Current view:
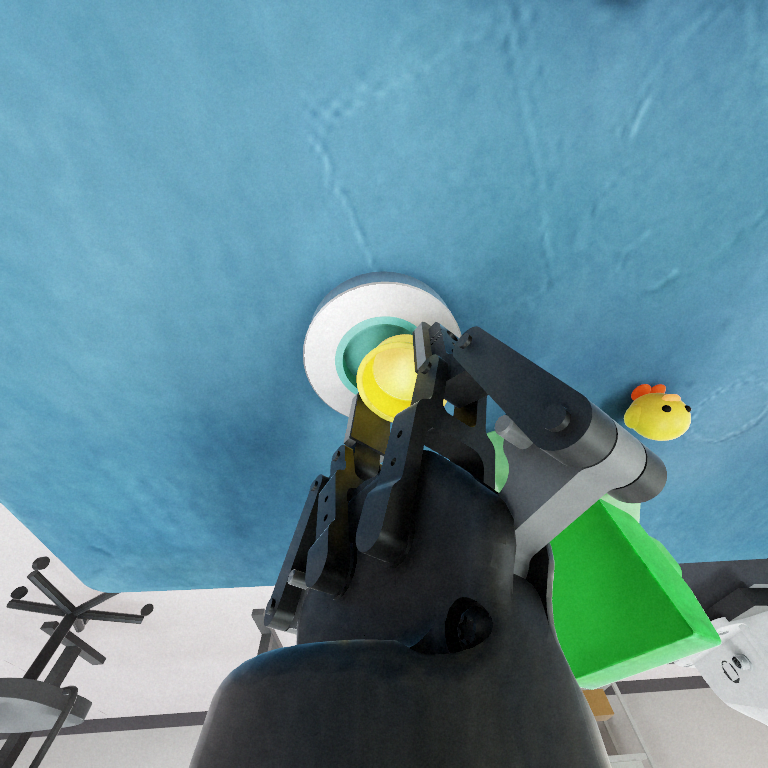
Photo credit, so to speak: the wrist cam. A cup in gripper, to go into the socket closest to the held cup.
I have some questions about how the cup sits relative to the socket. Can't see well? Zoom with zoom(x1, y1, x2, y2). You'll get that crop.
zoom(290, 260, 530, 500)
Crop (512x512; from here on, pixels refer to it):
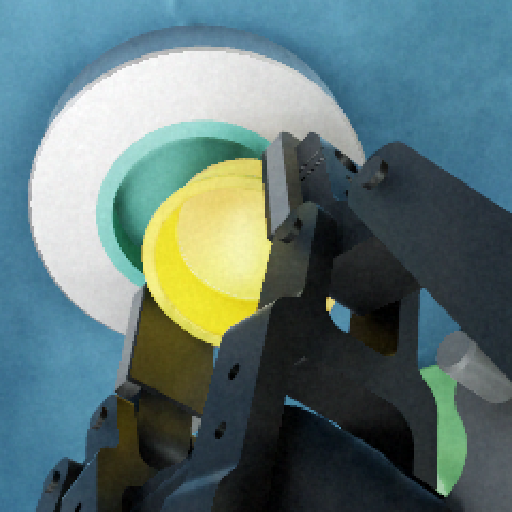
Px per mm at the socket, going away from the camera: 3.3
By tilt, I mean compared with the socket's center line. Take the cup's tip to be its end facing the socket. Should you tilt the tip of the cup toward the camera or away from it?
toward
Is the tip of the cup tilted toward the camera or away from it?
away
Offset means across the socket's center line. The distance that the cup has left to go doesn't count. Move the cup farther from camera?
No
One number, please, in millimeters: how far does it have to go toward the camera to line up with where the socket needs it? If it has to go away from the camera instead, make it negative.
+3 mm
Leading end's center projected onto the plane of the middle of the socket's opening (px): (247, 223)
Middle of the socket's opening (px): (200, 219)
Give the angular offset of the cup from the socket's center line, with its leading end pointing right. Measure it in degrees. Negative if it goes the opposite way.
13.9
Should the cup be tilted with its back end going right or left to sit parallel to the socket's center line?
Right
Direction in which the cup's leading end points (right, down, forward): [0.20, -0.49, 0.85]
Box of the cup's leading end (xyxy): [172, 156, 332, 302]
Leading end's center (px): (250, 233)
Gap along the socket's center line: 5 mm
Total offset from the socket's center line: 13 mm
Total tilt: 14.9 degrees
